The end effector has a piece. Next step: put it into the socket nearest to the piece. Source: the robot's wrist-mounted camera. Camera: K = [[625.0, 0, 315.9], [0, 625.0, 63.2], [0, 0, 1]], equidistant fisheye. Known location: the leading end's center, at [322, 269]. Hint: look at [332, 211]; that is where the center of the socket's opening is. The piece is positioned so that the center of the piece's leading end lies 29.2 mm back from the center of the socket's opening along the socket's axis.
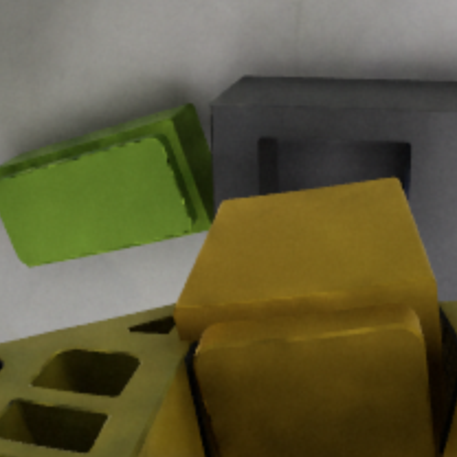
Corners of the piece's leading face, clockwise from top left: [219, 200], [399, 175], [416, 329], [252, 349]
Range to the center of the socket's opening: 14.2 cm

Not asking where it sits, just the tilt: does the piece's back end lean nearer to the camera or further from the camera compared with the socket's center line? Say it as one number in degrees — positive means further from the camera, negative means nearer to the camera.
-2
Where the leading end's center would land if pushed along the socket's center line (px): [335, 209]
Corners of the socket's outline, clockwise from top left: [257, 136], [411, 142], [404, 279], [260, 272]
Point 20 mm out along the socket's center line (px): [324, 250]
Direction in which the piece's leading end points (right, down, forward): [0.01, -0.13, 0.99]

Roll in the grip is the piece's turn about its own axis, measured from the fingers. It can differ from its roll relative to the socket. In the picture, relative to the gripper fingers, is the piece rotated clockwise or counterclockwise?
It's rotated counterclockwise.

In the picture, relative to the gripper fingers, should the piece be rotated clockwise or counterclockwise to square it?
It should be rotated clockwise.

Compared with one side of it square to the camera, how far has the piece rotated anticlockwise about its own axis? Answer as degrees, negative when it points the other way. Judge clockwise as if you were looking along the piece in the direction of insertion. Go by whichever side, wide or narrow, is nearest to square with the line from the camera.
9
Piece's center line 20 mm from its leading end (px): [321, 326]

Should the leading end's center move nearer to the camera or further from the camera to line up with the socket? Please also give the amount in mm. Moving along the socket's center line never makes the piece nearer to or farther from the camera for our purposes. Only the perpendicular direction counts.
1 mm further

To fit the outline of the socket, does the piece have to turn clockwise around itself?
Yes

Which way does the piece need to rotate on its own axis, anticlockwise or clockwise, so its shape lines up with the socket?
Clockwise
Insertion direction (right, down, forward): [0.11, -0.15, 0.98]

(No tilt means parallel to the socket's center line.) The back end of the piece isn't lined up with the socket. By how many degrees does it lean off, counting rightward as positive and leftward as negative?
+5°

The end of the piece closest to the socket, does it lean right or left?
It leans left.
